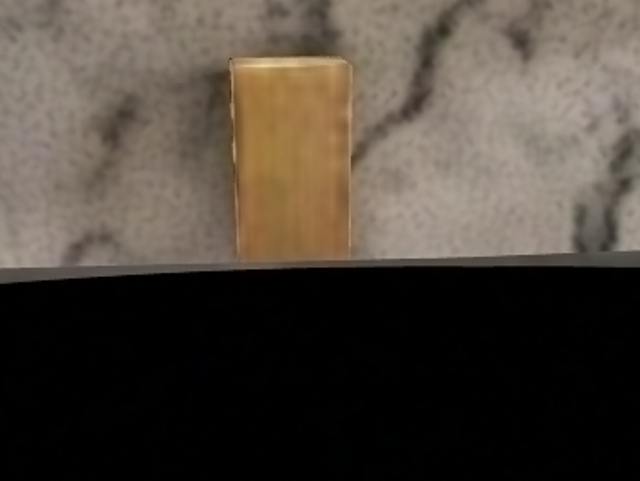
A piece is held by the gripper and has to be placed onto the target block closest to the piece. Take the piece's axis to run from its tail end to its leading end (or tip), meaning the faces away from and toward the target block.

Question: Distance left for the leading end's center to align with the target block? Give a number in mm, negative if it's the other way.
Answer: 1

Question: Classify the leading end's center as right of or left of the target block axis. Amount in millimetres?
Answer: right, 1 mm

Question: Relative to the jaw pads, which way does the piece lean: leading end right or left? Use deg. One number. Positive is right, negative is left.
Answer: -6

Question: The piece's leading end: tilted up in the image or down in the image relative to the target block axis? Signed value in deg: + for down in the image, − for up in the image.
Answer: -13

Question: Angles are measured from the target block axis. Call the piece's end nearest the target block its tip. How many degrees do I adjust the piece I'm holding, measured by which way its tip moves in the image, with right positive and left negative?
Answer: 5°

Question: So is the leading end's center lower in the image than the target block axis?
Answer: yes
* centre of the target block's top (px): (284, 209)
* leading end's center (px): (288, 219)
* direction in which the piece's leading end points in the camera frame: [-0.14, -0.36, 0.92]

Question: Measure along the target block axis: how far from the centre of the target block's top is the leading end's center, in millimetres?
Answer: Can't tell exactly from nearly end-on: probably 0 to 17 mm. A look from the side would help.
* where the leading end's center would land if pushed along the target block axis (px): (287, 216)
